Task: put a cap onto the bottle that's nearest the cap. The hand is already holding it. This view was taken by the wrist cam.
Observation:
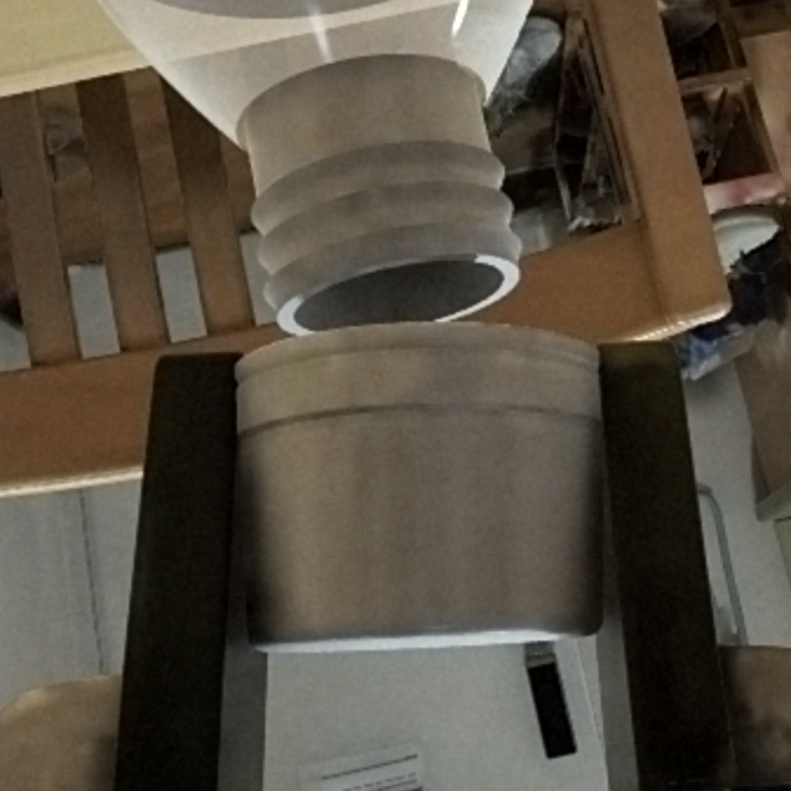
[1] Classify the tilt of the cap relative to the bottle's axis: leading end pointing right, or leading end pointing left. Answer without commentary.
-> right
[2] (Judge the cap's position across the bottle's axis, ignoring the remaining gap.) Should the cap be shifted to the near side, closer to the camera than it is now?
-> No
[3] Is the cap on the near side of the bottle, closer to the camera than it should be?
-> Yes
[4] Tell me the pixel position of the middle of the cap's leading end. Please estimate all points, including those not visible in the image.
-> (421, 370)
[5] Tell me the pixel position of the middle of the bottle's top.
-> (400, 299)
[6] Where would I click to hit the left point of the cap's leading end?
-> (234, 377)
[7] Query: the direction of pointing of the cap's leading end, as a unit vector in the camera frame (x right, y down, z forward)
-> [-0.05, -0.95, 0.30]
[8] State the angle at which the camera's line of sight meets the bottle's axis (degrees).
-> 73.1
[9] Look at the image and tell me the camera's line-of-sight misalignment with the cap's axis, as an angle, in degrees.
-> 76.5
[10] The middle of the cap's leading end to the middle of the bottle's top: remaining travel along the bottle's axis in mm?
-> 11 mm
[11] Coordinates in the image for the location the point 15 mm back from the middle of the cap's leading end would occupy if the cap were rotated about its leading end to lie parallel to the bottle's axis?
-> (455, 538)
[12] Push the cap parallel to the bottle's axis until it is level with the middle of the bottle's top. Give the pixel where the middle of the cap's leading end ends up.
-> (397, 254)
